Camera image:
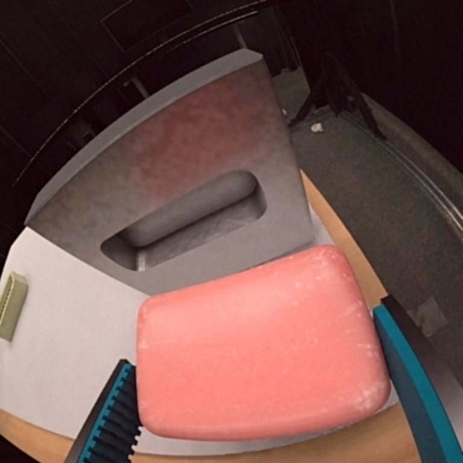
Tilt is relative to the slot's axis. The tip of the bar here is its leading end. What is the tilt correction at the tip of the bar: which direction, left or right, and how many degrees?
Left, 5°
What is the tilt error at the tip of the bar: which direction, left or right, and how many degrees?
Right, 5°
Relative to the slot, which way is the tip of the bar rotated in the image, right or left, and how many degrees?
Right, 5 degrees
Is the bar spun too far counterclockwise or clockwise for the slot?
Clockwise
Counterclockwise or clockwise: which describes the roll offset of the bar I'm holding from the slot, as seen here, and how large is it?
Clockwise, 2°.
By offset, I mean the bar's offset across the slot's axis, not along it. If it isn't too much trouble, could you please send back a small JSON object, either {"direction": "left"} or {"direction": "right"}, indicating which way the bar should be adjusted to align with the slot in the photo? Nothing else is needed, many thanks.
{"direction": "left"}
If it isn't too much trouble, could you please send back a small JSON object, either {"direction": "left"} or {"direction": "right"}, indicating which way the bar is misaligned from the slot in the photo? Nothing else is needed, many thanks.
{"direction": "right"}
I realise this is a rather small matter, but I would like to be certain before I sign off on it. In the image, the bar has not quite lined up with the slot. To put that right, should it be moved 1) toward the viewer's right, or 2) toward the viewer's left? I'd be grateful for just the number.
2
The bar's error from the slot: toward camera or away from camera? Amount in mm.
Toward camera, 1 mm.
